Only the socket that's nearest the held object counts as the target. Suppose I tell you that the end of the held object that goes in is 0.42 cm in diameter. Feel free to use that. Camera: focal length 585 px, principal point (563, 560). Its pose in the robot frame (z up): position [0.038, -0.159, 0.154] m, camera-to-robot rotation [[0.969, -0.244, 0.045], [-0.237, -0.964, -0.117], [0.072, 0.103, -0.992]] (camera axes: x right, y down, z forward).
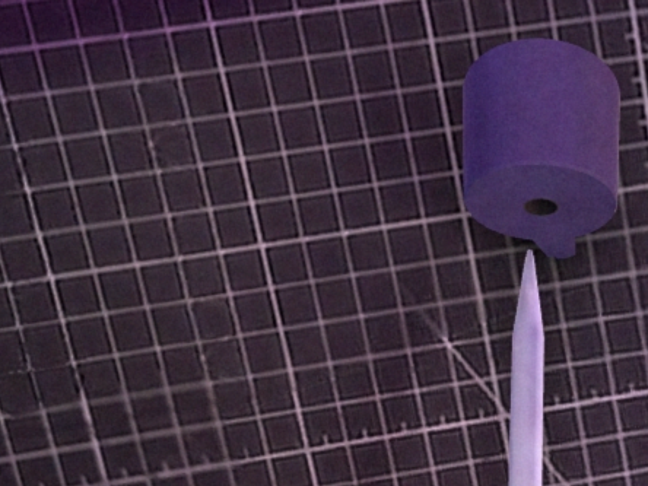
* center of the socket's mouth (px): (541, 207)
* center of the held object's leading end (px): (529, 251)
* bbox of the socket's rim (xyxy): [525, 198, 557, 215]
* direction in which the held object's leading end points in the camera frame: [0.01, -0.99, 0.15]
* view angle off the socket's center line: 65°
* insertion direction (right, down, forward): [0.01, -0.99, -0.10]
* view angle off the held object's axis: 54°
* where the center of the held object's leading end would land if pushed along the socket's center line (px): (530, 196)

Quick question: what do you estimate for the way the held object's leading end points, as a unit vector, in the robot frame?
[0.26, 0.93, -0.25]

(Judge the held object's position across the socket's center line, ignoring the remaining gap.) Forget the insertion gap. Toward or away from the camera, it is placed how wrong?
Too much toward the camera

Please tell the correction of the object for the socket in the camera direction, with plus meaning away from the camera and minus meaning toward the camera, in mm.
+4 mm

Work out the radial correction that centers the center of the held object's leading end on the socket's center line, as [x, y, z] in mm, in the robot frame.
[2.3, -0.6, -4.1]

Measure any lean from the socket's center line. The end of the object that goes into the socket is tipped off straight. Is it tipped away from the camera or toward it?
away

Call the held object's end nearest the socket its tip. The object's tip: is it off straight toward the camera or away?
Away, by 14°.

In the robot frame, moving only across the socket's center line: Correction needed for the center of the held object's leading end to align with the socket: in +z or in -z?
-z
